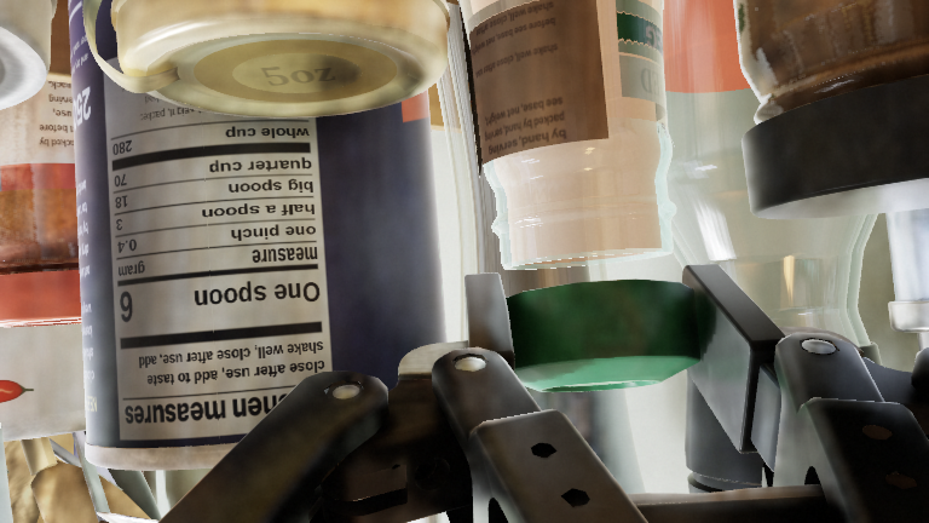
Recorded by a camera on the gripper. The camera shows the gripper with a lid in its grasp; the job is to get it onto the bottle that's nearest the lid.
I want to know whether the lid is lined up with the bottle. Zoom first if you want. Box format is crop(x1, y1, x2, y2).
crop(410, 130, 780, 500)
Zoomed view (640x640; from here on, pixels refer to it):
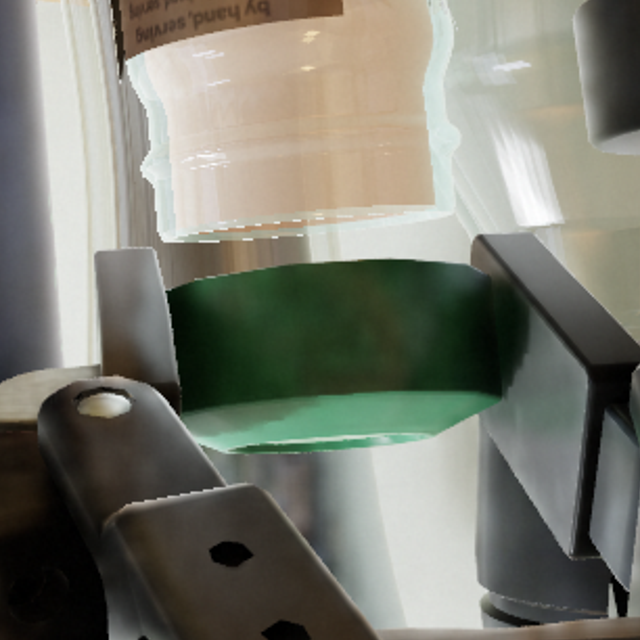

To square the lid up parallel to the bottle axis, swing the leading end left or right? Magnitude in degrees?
0 degrees

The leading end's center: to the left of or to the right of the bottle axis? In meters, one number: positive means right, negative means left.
0.000

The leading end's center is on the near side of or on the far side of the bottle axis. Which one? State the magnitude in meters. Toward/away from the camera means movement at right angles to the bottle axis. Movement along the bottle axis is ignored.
Can't tell exactly from this view: probably between 0.012 m to the near side and 0.007 m to the far side. A closer look or another angle would help.

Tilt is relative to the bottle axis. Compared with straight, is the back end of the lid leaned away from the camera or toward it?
Toward the camera

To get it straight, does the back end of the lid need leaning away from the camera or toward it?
Away from the camera

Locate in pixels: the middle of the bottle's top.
(304, 228)

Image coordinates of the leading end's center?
(312, 295)

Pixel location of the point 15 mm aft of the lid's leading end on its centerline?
(324, 422)

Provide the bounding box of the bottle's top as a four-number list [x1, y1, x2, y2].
[159, 212, 455, 243]

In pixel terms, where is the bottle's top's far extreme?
(305, 235)

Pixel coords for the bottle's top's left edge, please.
(158, 241)

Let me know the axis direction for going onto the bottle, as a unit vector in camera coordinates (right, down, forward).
[-0.08, -0.99, 0.07]

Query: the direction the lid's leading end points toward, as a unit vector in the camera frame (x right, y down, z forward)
[-0.06, -0.97, 0.23]

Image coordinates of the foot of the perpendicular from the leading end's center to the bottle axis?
(311, 295)

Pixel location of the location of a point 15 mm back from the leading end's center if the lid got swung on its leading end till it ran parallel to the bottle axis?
(324, 422)

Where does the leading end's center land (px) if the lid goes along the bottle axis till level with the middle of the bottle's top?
(306, 228)
